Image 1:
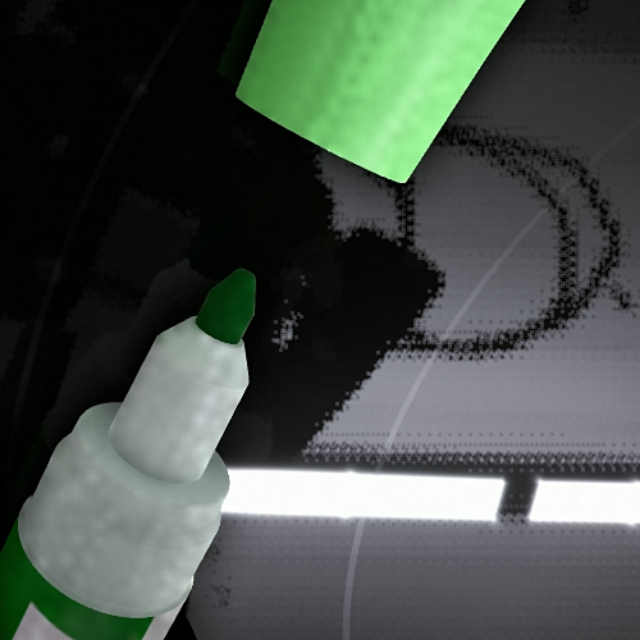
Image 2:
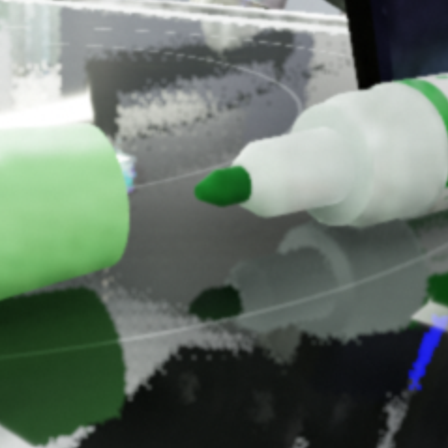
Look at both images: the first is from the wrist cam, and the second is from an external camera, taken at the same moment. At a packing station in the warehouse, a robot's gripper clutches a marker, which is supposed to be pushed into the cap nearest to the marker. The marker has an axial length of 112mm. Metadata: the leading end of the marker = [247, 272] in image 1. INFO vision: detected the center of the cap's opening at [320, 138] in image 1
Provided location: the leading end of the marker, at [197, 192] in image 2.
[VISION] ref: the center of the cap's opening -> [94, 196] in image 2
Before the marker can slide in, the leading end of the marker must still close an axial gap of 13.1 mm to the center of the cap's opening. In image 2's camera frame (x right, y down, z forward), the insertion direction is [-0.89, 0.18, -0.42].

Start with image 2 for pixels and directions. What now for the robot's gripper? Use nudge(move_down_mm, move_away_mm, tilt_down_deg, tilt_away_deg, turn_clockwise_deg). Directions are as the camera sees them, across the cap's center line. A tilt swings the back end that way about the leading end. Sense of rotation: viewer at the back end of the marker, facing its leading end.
nudge(-1.6, -0.9, 1, 0, 0)
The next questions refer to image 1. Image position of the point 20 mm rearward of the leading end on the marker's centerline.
[152, 458]
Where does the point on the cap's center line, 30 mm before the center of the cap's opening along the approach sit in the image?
[163, 439]
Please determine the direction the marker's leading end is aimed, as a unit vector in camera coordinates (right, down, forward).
[0.44, -0.87, -0.24]
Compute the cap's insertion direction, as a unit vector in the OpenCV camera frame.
[0.44, -0.86, -0.26]
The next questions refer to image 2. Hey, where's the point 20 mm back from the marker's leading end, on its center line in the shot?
[332, 164]
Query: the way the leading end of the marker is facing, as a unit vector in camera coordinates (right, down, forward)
[-0.89, 0.20, -0.41]
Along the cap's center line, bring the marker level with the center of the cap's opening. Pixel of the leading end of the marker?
[93, 211]
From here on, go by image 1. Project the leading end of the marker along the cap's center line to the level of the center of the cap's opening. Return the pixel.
[318, 135]
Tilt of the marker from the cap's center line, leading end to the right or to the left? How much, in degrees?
0 deg
